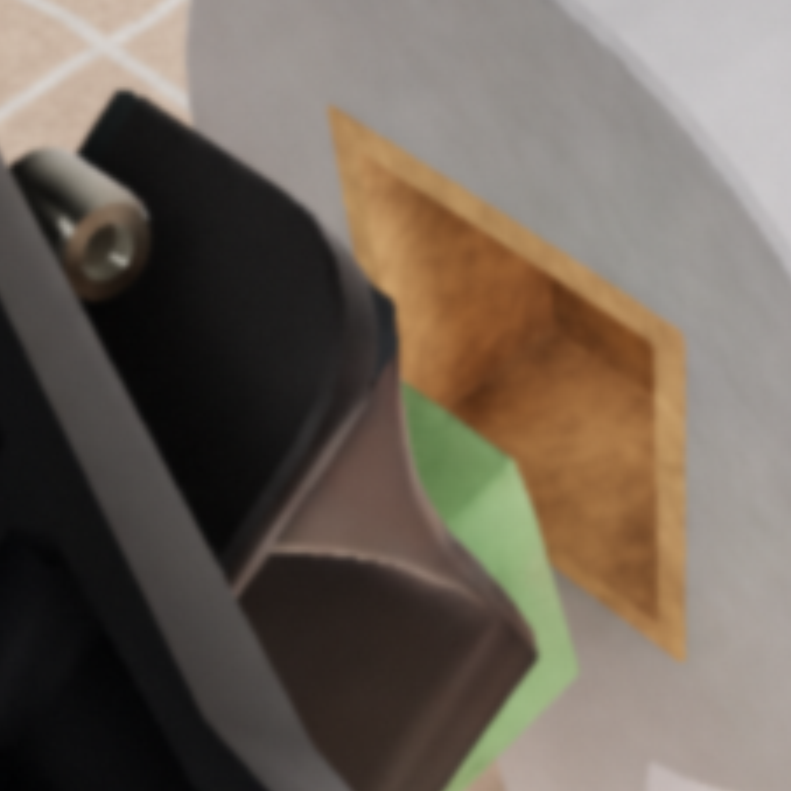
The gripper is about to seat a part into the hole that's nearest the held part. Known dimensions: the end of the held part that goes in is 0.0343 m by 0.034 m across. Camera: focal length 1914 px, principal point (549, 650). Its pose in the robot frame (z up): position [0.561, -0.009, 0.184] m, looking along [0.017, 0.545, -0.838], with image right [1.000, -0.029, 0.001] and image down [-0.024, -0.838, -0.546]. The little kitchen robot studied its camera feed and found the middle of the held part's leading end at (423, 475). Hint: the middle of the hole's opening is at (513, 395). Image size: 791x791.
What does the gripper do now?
Tilt the part's rear end 6.9° toward the top of the picture and 6.9° toward the viewer, pivoting on its leading end. Shift the part 1.0 mm toward the top of the picture and 2.0 mm toward the viewer. Then slide it straight in.

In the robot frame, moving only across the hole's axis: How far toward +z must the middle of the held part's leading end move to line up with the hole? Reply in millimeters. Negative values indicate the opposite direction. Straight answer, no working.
2.2

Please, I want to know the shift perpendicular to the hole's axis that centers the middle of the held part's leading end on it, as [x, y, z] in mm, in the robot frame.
[0.1, -0.1, 2.2]

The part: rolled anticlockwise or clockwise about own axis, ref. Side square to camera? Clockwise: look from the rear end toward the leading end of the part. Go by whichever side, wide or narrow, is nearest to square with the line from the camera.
Anticlockwise

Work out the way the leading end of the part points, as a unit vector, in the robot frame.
[0.70, 0.69, 0.16]

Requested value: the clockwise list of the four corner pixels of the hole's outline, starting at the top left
(354, 145), (652, 341), (661, 627), (406, 435)

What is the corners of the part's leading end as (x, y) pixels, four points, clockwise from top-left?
(244, 265), (519, 457), (589, 668), (350, 488)

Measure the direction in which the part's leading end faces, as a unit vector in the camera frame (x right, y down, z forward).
[0.68, -0.69, 0.25]

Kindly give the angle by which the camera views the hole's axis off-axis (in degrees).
63.8

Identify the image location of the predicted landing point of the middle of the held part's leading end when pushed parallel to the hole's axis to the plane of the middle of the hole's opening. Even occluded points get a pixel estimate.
(512, 410)

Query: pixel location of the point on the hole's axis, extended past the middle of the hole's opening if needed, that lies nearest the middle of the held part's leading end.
(424, 460)
